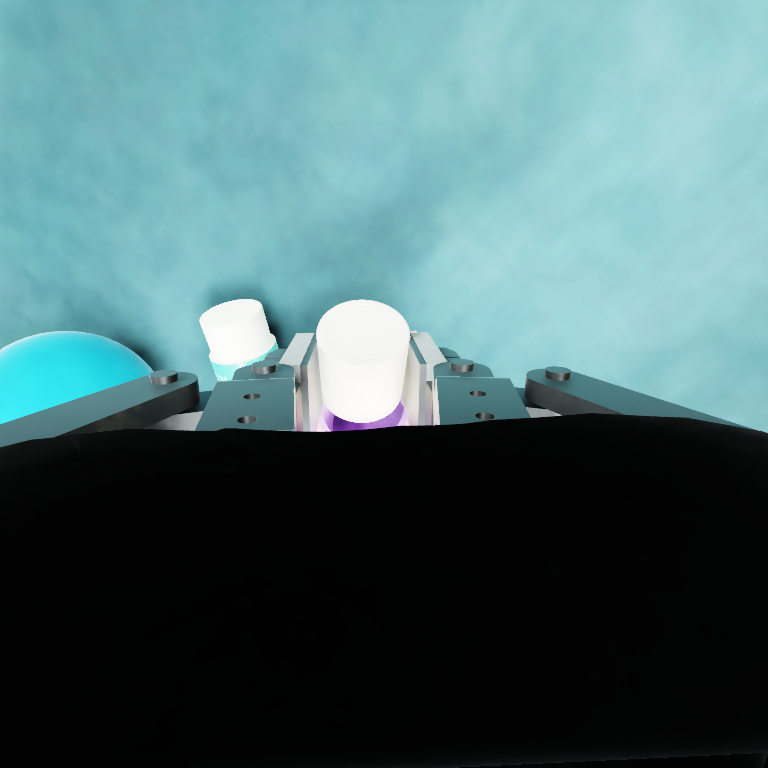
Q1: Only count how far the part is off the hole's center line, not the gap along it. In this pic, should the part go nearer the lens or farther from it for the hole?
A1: Nearer
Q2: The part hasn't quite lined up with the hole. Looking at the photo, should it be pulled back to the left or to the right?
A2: It should be pulled back to the left.
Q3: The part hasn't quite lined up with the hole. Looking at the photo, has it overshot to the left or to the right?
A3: It has overshot to the right.
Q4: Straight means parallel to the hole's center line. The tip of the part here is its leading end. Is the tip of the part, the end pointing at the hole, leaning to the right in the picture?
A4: No
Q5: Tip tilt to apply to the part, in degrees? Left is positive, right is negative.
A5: -13°
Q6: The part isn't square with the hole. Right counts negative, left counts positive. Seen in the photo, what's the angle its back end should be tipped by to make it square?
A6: 13°
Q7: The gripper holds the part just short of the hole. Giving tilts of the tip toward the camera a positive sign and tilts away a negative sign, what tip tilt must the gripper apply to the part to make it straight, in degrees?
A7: -8°
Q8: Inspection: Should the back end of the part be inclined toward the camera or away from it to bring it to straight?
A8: The back end should be inclined 8° toward the camera.
